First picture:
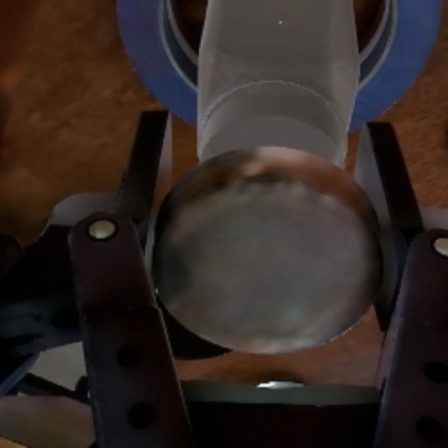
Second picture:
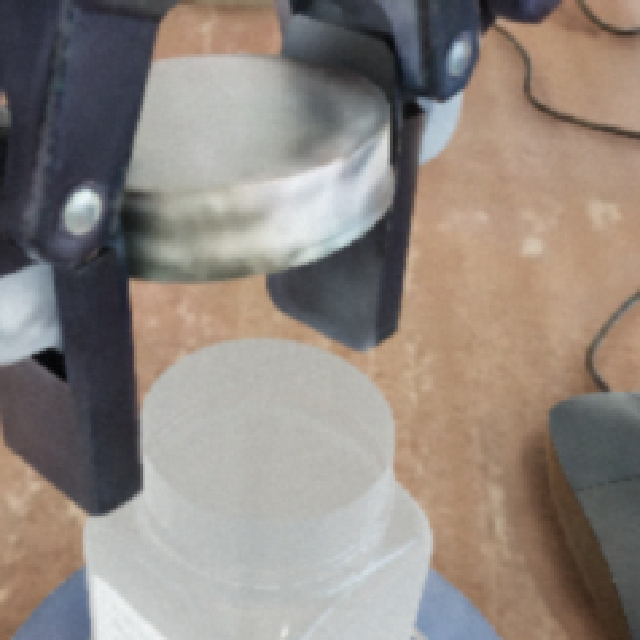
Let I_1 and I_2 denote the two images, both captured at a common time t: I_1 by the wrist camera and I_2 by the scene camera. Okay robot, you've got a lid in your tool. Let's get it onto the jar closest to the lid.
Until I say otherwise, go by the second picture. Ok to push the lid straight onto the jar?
No. Tilt the lid's tail end 7 degrees right and 7 degrees toward the camera, pivoting on its leading end. Shift the lid 8.8 mm right and 7.1 mm toward the camera. Then guide it straight on.
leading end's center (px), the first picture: [266, 241]
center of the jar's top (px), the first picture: [271, 173]
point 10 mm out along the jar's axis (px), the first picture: [269, 202]
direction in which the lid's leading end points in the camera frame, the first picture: [0.06, -0.56, 0.83]
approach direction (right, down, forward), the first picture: [0.07, -0.69, 0.72]
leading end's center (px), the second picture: [213, 194]
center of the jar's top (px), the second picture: [268, 421]
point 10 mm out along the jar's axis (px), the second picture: [272, 367]
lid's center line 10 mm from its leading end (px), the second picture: [205, 117]
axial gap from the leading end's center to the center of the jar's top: 32.2 mm
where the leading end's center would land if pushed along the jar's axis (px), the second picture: [208, 384]
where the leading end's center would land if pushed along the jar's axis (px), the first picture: [270, 139]
